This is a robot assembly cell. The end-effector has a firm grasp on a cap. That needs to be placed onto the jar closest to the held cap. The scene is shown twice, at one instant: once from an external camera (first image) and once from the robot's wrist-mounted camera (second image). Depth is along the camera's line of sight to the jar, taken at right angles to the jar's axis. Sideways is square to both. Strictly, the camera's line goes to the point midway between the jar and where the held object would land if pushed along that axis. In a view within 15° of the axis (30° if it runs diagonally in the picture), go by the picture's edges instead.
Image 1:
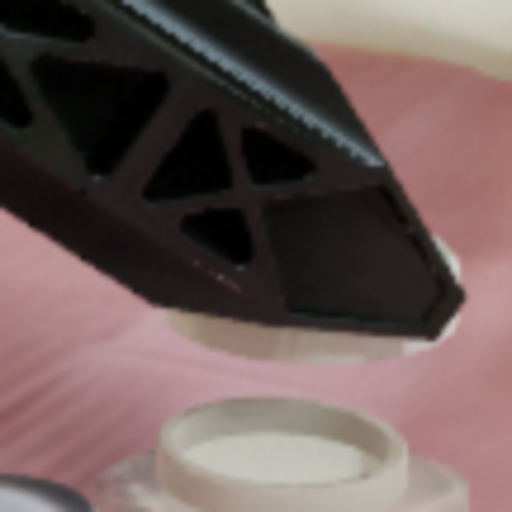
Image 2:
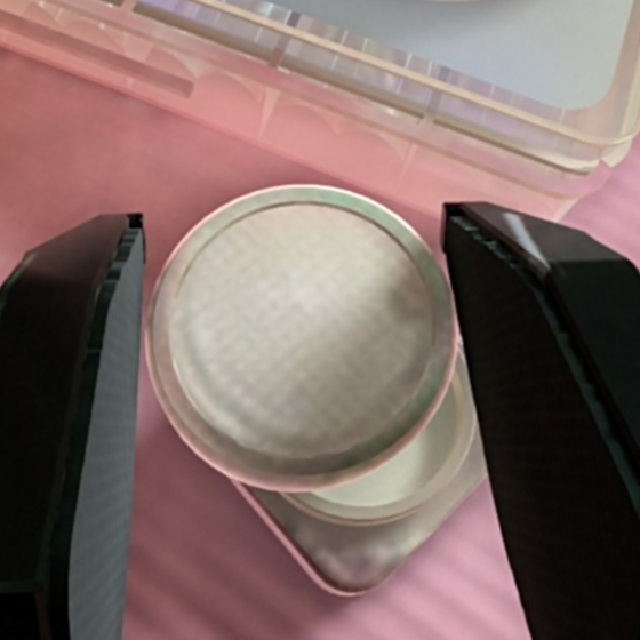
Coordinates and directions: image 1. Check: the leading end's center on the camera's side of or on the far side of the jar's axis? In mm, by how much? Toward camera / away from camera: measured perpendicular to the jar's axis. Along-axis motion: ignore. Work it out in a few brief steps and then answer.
Image 1: leading end at (309,315), jar at (283,440)
Image 2: leading end at (300,339), jar at (362,398)
Let g be the gap along the axis, d the offset away from image 1's camera, and s the offset to the right in image 1
s ≈ 2.2 mm
In image 1 it looks 12.8 mm out along the axis: 0.93 g + 0.37 d = 12.8
In image 2 it looks -8.6 mm across the axis (right is positive): -0.89 d - 0.45 s = -8.6
Solving: g = 10.4 mm, d = 8.6 mm
Answer: 8.6 mm to the far side
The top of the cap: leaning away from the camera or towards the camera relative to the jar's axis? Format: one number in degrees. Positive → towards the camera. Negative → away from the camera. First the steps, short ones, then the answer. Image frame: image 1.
If it were straight, the cap would be seen about 69° from end-on
It's seen about 71° from end-on
Its top leans 71 - 69 = 2° away from the camera, so its leading end points towards the camera
Answer: -2
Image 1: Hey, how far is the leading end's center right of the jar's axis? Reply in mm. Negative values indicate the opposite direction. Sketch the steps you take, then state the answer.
Leading end at (309,315), jar at (283,440)
Gap along the axis ≈ 10.4 mm
Pushed straight on, it lands at (305,410)
Its miss has a component of 21.3 px right
Scale that way ≈ 9.85 px/mm
Offset = 21.3 / 9.85 = 2.2 mm
Answer: 2.2
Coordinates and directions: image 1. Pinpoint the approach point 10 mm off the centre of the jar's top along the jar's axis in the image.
(286,348)
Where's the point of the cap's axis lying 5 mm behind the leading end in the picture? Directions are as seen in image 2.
(303,326)
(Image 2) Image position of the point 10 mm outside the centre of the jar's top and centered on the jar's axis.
(377,376)
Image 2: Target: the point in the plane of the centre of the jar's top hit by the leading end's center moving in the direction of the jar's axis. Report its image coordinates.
(291,364)
